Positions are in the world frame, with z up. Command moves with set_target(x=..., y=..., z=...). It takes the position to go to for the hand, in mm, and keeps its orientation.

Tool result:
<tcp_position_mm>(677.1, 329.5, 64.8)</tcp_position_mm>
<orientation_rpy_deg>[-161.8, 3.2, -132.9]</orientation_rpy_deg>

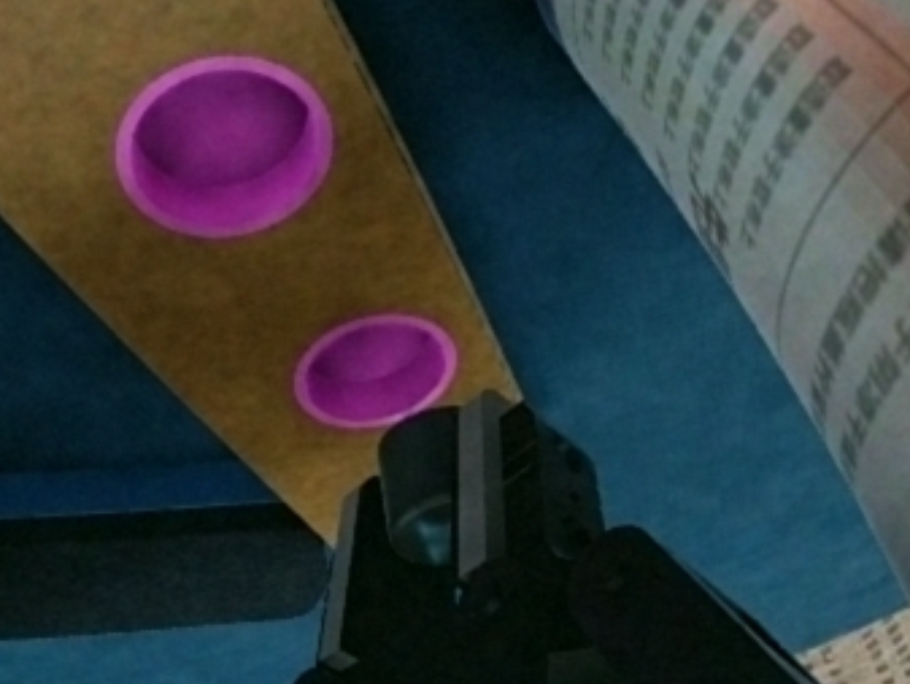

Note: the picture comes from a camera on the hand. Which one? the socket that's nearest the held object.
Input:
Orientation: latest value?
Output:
[-161.8, 3.2, -132.9]

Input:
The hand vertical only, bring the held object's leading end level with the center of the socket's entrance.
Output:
set_target(x=677.1, y=329.5, z=43.1)
